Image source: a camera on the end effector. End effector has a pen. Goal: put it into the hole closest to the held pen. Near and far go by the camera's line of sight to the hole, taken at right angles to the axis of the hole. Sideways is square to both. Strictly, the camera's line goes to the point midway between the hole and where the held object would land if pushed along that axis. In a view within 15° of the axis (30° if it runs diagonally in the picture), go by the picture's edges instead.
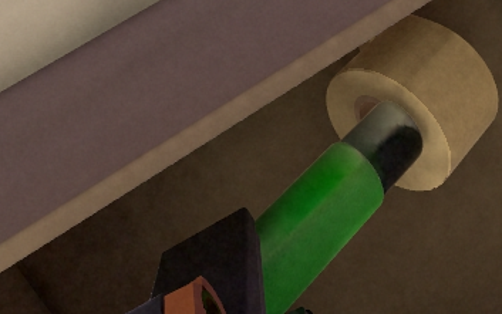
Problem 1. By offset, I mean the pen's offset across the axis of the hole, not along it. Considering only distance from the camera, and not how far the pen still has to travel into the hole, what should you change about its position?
Move it farther from the camera
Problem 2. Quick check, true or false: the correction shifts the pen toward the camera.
False
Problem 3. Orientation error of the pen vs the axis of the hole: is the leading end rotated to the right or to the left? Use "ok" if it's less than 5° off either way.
ok
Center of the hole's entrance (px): (384, 132)
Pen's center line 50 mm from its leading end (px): (281, 253)
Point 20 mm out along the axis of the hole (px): (342, 177)
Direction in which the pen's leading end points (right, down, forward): [0.60, -0.50, 0.62]
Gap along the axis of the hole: 2 mm
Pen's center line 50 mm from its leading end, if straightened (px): (284, 255)
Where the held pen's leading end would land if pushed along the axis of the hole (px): (407, 120)
